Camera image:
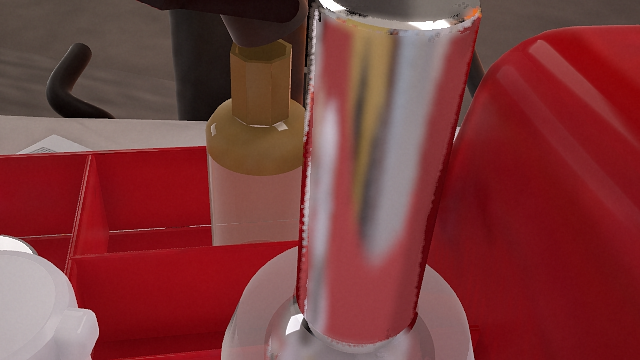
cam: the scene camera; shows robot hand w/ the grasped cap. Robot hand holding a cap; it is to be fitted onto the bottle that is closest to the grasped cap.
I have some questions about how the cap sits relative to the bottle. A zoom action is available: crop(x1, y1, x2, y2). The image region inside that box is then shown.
crop(180, 0, 320, 140)
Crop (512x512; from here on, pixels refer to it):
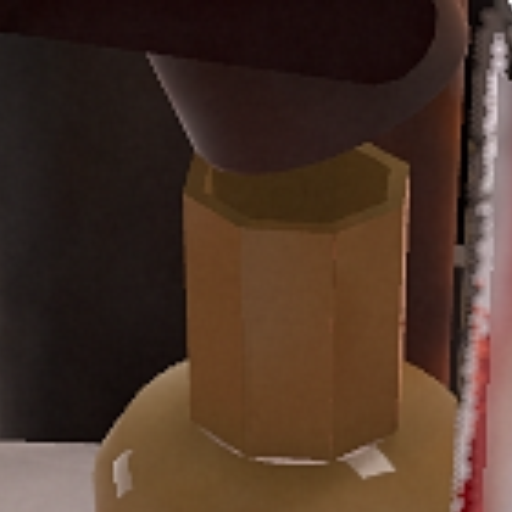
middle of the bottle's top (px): [296, 178]
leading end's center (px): [335, 95]
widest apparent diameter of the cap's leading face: 299 px
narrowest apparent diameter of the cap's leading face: 120 px
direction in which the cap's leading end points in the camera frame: [0.35, 0.72, 0.60]
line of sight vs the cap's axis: 67 degrees
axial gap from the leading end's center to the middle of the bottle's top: 6.7 mm
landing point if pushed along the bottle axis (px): [334, 177]
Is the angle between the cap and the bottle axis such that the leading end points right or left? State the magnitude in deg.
24 degrees right
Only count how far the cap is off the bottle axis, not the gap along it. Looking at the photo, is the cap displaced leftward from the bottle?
No
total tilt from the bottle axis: 24 degrees
